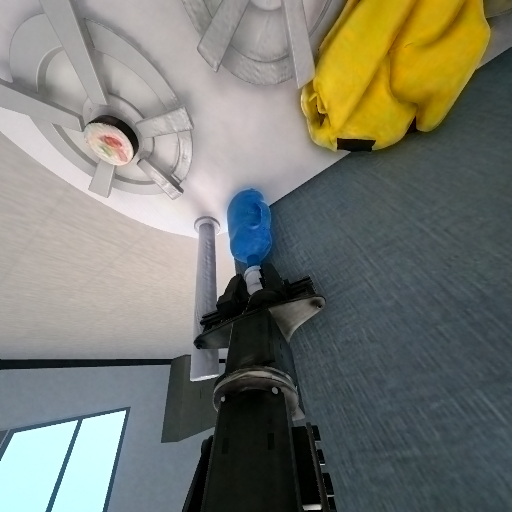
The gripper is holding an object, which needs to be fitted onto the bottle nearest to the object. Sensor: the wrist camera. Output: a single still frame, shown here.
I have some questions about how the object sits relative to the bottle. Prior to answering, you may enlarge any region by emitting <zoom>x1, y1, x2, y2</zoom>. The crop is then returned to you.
<zoom>210, 230, 310, 330</zoom>
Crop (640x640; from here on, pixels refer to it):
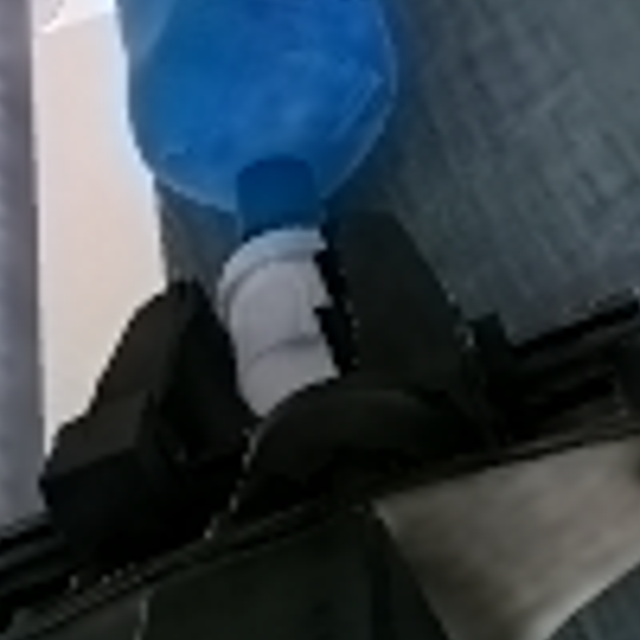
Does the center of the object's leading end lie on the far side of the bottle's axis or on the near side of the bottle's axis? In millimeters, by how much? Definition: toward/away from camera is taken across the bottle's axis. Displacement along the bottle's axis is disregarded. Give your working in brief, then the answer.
Leading end at [294, 285], bottle at [285, 238]
Gap along the axis ≈ 8.0 mm
Pushed straight on, it lands at [287, 246]
Its miss has a component of 8.3 px to the far side
Scale that way ≈ 3.15 px/mm
Offset = 8.3 / 3.15 = 2.6 mm
So: 2.6 mm to the far side
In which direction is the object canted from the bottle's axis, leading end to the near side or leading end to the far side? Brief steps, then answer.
If it were straight, the object would be seen about 59° from end-on
It's seen about 41° from end-on
Its tail end leans 59 - 41 = 18° to the near side, so its leading end points to the far side
So: far side
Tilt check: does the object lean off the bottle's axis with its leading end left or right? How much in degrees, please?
3° right
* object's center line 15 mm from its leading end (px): [300, 346]
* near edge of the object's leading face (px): [285, 226]
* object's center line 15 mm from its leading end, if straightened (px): [309, 363]
